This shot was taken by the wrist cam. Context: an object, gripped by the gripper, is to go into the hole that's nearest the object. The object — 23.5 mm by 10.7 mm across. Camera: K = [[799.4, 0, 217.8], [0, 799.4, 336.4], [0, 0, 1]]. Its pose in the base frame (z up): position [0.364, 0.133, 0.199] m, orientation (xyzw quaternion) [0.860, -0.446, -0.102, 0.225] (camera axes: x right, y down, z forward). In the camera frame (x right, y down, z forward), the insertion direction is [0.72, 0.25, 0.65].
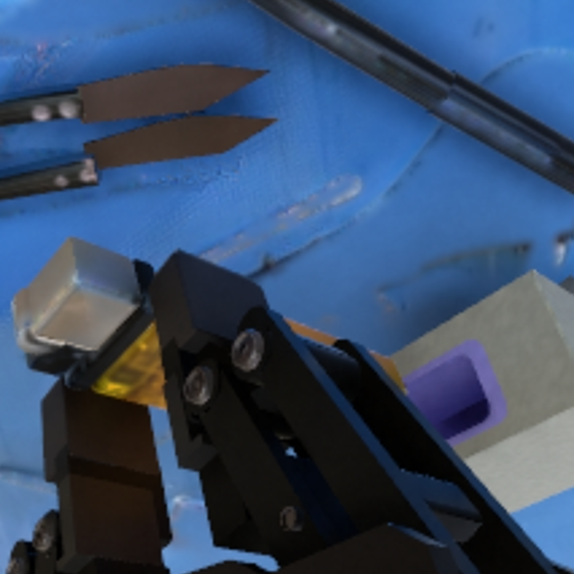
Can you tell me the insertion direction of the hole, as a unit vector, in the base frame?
[0.00, -0.90, -0.43]
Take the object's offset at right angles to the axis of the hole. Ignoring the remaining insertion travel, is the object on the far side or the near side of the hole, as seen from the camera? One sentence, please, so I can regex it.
It is on the far side.
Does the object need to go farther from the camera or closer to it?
Closer to the camera, by 9.1 mm.
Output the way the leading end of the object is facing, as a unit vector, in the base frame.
[0.01, -0.91, -0.41]
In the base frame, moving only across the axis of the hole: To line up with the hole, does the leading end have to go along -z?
No
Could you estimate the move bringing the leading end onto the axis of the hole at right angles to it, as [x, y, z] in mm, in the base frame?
[7.0, -2.8, 5.8]
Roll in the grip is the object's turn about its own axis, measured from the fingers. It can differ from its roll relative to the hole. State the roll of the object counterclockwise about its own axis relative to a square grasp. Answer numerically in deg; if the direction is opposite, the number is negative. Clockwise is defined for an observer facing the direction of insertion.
-2
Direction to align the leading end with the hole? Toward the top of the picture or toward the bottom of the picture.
Up
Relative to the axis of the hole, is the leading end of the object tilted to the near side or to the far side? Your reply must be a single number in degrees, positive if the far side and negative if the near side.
-2
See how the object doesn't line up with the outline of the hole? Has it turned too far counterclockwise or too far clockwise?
counterclockwise
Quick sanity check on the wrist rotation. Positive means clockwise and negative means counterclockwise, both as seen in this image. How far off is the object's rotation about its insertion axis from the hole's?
-6°
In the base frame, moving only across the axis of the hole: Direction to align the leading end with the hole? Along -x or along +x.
+x
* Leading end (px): (364,406)
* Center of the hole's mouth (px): (423,412)
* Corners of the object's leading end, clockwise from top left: (319,414), (394,357), (413,396), (334,453)
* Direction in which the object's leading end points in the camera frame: [0.74, 0.25, 0.63]
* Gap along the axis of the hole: 8.5 mm
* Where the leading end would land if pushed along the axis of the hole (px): (387,413)
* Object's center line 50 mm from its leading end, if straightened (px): (193,352)
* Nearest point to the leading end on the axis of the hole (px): (401,404)
